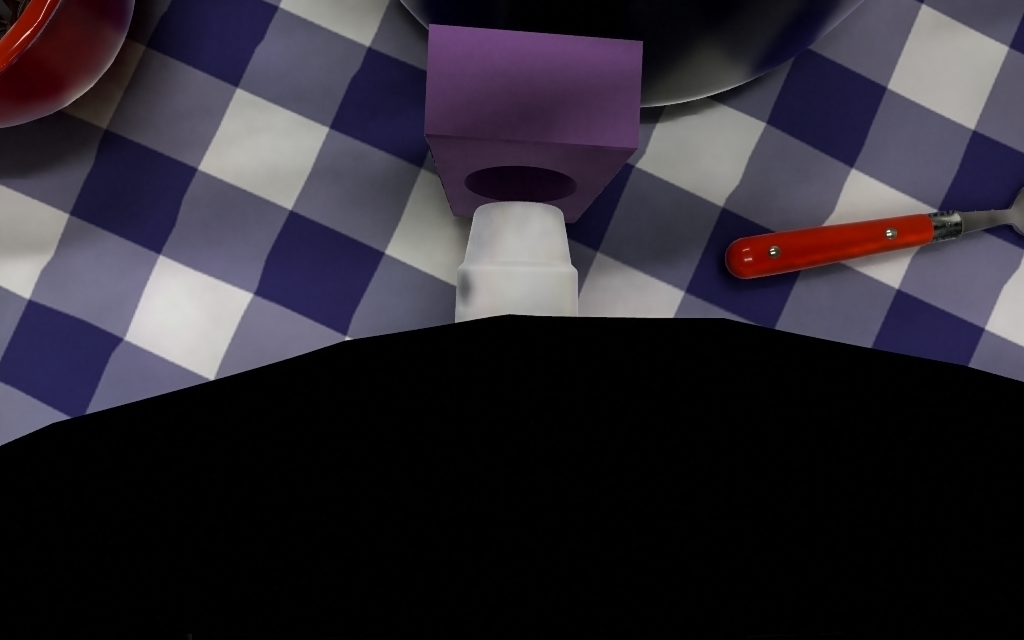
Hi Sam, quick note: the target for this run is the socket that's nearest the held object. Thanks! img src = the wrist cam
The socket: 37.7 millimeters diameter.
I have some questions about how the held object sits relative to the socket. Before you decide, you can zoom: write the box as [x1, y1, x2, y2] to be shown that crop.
[430, 110, 650, 330]
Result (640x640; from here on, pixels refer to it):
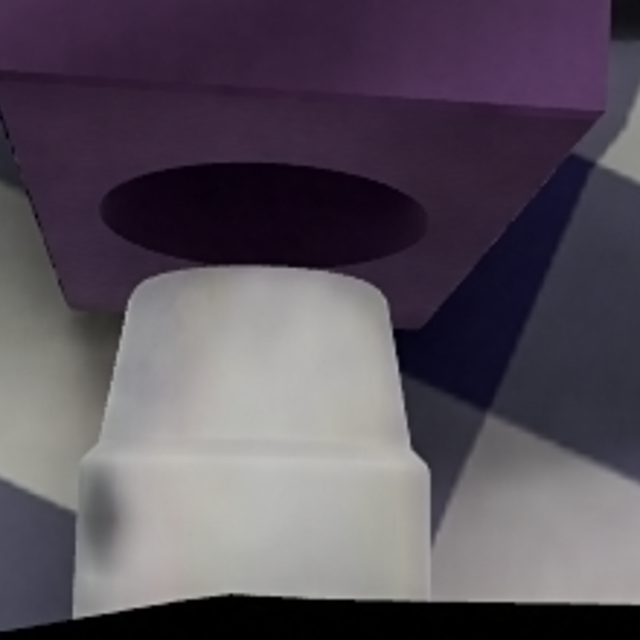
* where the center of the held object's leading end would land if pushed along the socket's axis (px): (262,215)
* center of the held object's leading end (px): (258,283)
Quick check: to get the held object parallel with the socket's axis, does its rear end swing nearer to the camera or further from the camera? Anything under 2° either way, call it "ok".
nearer
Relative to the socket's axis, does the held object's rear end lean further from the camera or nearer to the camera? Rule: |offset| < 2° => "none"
further
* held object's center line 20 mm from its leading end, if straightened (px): (250,461)
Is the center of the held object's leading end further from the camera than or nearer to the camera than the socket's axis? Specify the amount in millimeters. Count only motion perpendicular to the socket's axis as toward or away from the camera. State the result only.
3 mm nearer
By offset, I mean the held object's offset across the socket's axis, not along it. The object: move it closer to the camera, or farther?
Farther
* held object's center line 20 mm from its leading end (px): (254,462)
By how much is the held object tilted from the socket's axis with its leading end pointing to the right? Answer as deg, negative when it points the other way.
-1.3
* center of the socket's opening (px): (263,223)
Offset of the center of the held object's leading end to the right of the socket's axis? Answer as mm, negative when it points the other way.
0
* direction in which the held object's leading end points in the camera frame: [0.02, -1.00, -0.09]
